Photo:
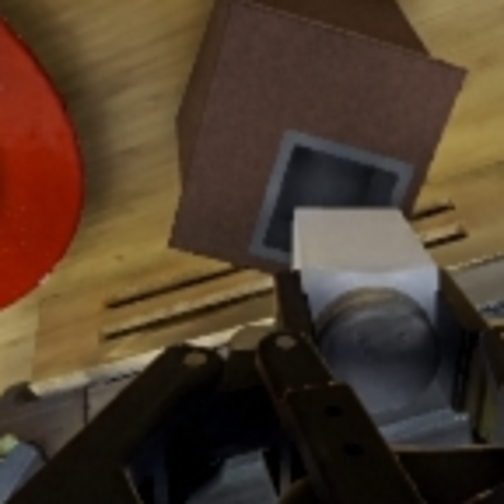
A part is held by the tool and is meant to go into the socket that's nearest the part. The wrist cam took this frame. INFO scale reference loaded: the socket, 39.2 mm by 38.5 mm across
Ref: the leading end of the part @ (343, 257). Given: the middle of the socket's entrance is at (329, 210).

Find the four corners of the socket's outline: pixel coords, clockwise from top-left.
(294, 143), (399, 173), (362, 272), (262, 245)

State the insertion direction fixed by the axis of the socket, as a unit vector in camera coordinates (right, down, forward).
[0.02, -0.36, 0.93]

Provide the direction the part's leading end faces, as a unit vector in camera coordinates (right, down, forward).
[0.02, -0.34, 0.94]

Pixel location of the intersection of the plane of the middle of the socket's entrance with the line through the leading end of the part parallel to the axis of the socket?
(337, 235)

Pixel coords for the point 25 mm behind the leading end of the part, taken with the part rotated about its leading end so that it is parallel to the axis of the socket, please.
(354, 290)

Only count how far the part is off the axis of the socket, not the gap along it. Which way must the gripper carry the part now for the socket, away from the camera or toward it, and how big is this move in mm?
Toward the camera, 10 mm.

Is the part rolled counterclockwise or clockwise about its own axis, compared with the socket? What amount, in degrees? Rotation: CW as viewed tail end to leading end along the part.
Counterclockwise, 16 deg
